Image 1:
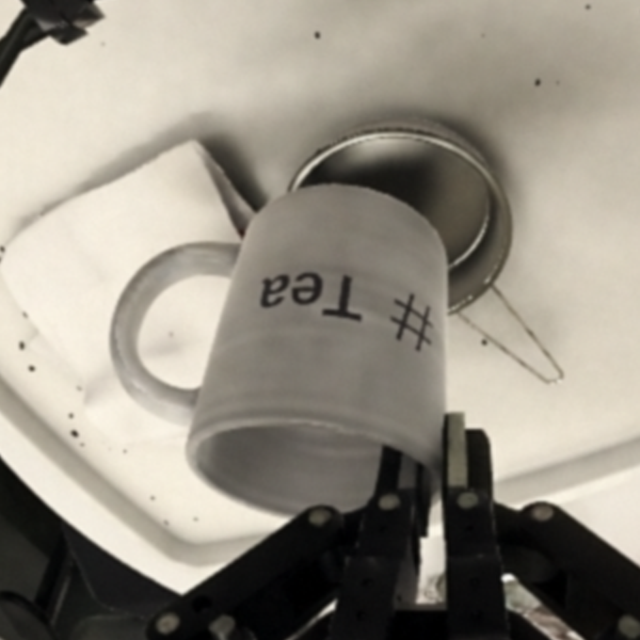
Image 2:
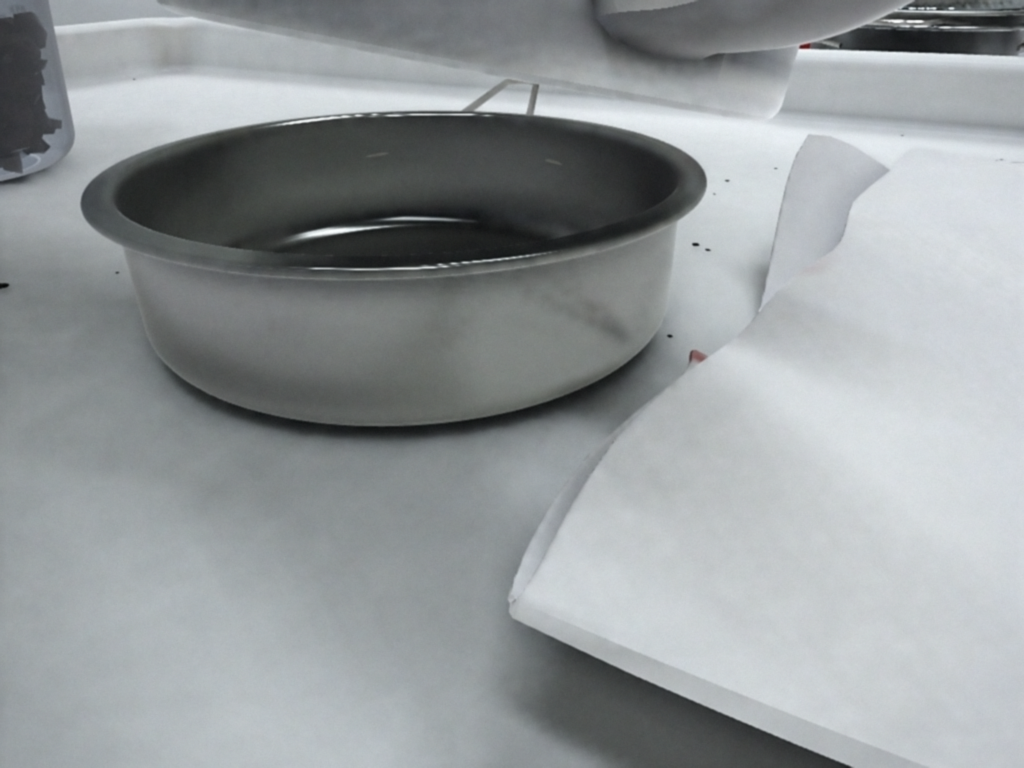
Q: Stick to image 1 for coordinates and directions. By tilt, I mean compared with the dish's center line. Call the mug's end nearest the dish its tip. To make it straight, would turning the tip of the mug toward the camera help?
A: No
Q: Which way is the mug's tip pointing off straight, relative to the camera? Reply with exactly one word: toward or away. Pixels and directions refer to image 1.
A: toward
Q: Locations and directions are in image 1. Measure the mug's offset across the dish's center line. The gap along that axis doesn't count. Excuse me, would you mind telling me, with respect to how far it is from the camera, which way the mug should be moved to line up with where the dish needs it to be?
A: Nearer the camera
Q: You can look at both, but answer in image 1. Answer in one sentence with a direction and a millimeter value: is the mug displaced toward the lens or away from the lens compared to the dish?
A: It is displaced 4.0 mm away from the lens.
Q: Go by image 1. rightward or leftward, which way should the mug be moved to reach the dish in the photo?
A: rightward
